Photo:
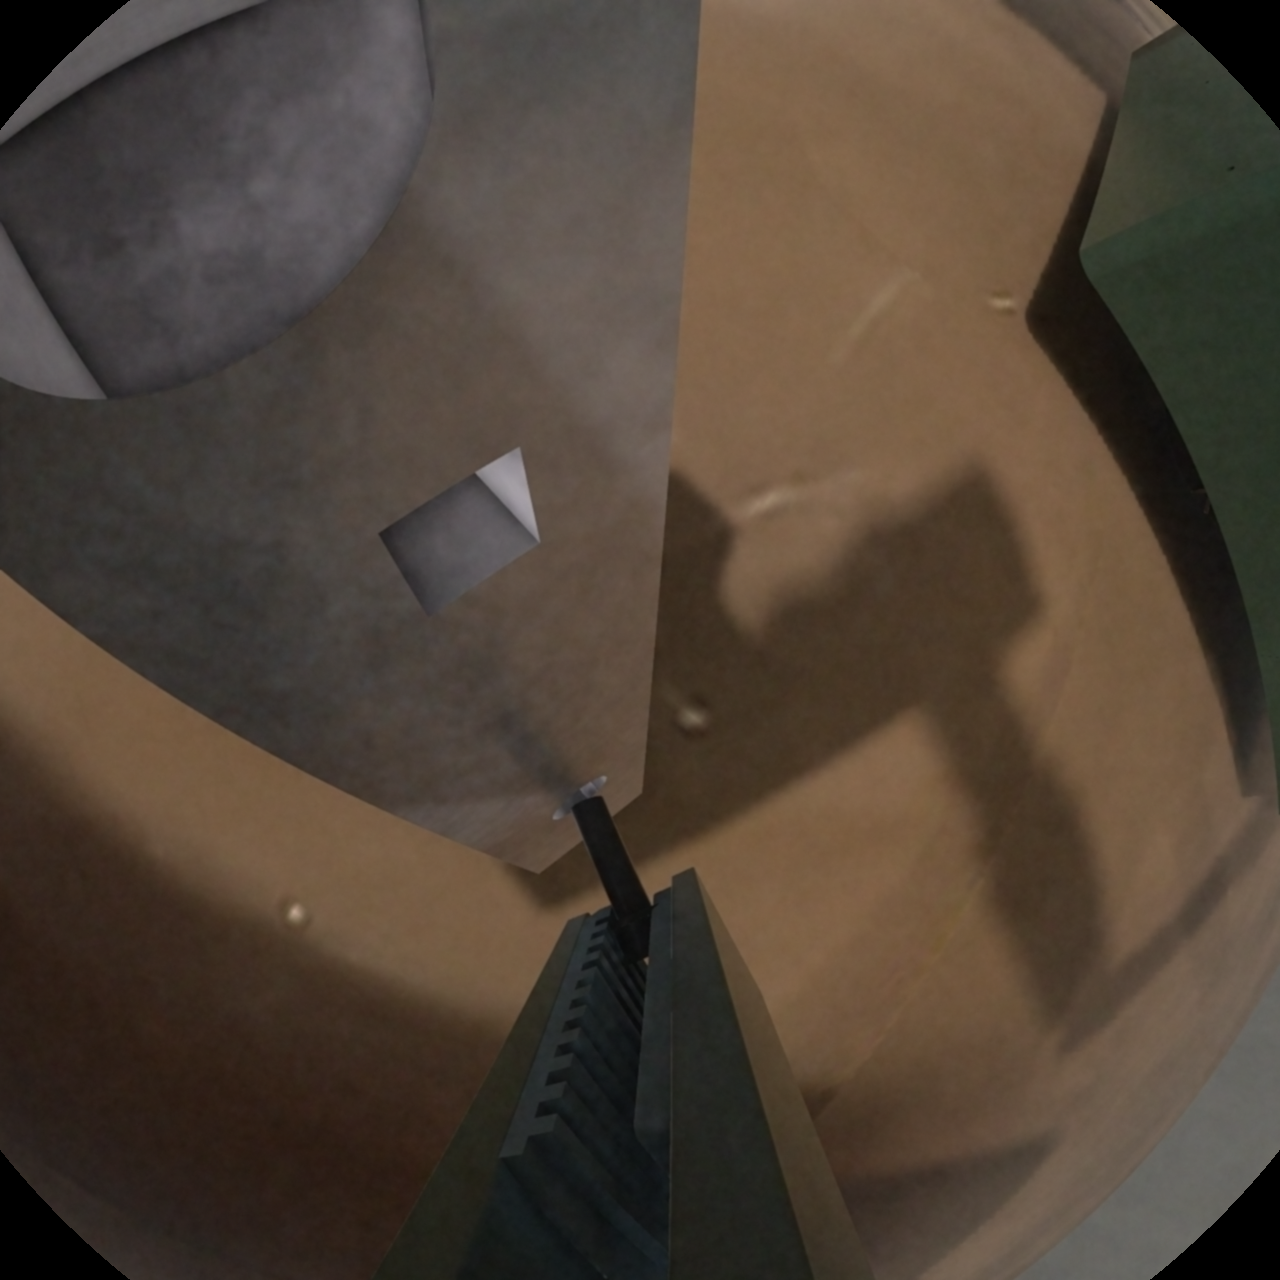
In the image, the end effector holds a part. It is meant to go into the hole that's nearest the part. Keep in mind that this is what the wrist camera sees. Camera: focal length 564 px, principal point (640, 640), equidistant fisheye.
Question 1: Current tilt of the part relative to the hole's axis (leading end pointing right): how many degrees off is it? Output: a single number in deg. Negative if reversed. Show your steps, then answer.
Leading end at (586, 803)
20 mm back along its center line: (644, 933)
If it were straight, that would be at (680, 911)
The difference has a component of 40.8 px left
At about 7.39 px/mm, that's 40.8 / 7.39 = 5.5 mm
Its back end leans asin(5.5 / 20) = 16° that way, so its leading end points right
Answer: 16

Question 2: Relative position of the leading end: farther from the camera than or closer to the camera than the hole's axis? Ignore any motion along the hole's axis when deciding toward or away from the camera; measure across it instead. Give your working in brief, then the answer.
Leading end at (586, 803), hole at (579, 798)
Gap along the axis ≈ 1.6 mm
Pushed straight in, it lands at (579, 794)
Its miss has a component of 2.9 px closer to the camera
Scale that way ≈ 1.42 px/mm
Offset = 2.9 / 1.42 = 2.0 mm
Answer: closer

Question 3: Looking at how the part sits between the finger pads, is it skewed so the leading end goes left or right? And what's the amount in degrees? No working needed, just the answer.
left, 1 deg

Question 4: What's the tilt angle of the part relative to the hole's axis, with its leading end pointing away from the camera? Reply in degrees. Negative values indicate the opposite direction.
4
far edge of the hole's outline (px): (584, 803)
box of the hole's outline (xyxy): [552, 776, 606, 819]
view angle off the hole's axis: 78 deg
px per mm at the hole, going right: 6.8
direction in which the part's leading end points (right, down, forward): [-0.40, -0.79, 0.46]
